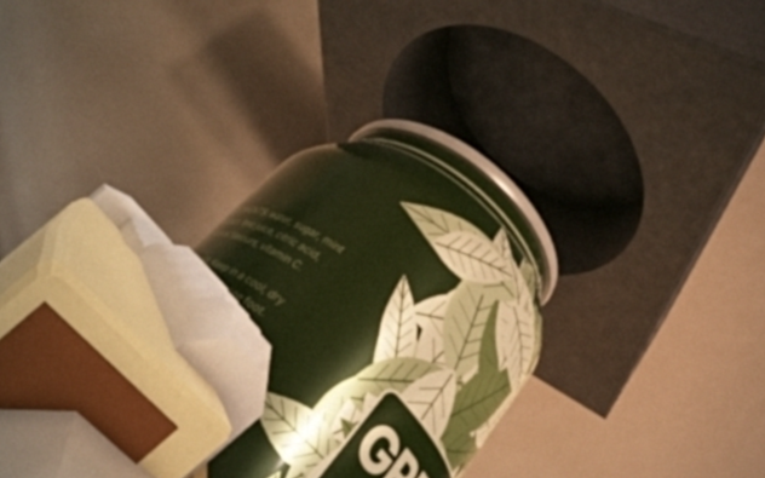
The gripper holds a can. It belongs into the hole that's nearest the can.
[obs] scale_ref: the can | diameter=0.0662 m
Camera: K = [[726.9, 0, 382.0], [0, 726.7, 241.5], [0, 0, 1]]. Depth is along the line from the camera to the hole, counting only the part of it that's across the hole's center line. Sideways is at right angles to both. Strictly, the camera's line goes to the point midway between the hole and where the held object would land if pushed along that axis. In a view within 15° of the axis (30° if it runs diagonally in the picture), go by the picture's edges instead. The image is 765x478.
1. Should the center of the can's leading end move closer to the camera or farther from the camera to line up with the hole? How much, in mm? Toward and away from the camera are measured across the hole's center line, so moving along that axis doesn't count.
Farther, 0.2 mm

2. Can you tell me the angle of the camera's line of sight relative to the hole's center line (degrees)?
48°

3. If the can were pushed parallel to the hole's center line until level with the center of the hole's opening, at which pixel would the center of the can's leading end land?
(500, 161)

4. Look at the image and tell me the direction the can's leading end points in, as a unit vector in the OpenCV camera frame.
[0.60, -0.67, 0.44]

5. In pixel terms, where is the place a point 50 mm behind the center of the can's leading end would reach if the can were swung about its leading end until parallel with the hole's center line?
(294, 384)

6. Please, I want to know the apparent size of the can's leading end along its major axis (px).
253 px

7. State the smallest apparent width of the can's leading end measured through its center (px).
130 px

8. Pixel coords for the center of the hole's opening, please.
(500, 162)

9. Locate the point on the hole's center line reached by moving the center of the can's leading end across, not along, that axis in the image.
(446, 220)

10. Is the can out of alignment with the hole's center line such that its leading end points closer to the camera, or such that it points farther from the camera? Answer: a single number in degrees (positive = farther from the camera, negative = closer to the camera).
-5

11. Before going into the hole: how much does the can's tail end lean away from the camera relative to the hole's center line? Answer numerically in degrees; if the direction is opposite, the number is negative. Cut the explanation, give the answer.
5

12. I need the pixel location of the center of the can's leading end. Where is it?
(446, 220)

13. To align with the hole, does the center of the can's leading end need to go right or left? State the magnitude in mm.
Left, 0.1 mm

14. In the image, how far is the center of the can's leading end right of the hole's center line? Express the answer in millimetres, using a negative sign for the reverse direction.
0.1
